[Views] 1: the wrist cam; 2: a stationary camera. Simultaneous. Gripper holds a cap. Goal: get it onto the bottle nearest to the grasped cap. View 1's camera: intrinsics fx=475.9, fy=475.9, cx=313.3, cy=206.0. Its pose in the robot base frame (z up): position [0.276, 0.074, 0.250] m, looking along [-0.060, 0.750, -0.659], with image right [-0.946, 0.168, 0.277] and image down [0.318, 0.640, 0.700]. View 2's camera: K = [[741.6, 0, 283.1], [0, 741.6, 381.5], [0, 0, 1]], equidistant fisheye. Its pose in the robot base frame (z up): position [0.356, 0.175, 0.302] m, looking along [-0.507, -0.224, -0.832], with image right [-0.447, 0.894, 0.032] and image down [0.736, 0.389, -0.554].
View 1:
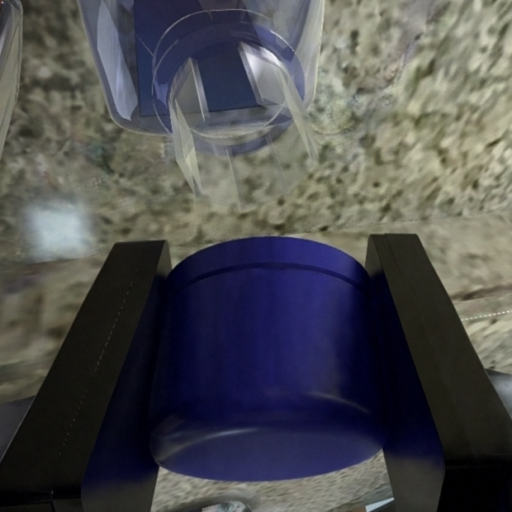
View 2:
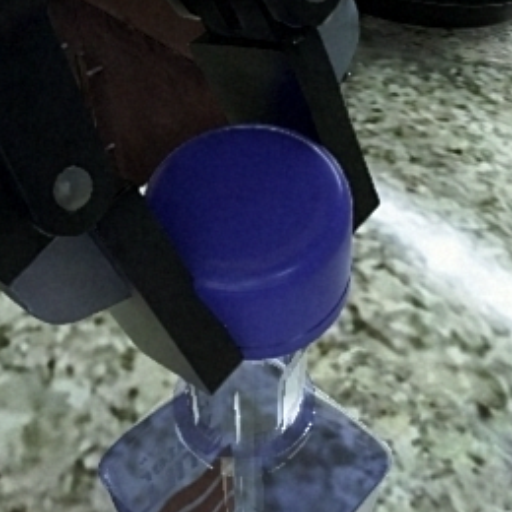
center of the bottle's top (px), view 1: [251, 159]
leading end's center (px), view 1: [269, 298]
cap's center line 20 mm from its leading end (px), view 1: [270, 438]
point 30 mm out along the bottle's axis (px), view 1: [292, 295]
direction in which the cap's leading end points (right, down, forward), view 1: [-0.07, -0.76, 0.65]
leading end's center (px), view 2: [256, 274]
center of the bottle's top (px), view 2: [242, 340]
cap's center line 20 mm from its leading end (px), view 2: [244, 204]
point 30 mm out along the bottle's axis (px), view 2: [240, 233]
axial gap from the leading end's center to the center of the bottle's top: 26.0 mm
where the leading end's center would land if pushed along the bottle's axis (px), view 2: [256, 363]
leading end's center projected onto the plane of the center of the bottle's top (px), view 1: [239, 184]

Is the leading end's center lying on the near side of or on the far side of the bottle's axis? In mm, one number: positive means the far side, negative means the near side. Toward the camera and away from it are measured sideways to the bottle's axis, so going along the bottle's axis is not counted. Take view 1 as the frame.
5.3

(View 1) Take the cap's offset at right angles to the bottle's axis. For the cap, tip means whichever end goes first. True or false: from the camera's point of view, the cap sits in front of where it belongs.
False

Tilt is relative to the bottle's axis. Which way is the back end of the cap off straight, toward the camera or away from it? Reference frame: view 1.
Away from the camera, by 2°.

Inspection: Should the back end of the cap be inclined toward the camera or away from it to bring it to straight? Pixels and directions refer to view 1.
The back end should be inclined 2° toward the camera.

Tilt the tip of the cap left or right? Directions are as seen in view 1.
Left

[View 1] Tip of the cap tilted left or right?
Right

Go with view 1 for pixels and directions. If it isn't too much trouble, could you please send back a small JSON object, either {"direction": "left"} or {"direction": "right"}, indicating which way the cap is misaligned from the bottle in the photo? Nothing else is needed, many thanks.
{"direction": "left"}

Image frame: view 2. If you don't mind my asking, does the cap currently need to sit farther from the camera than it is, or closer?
farther

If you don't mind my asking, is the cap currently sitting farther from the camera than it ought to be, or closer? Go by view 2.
closer

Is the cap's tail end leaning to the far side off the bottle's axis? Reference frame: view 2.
no
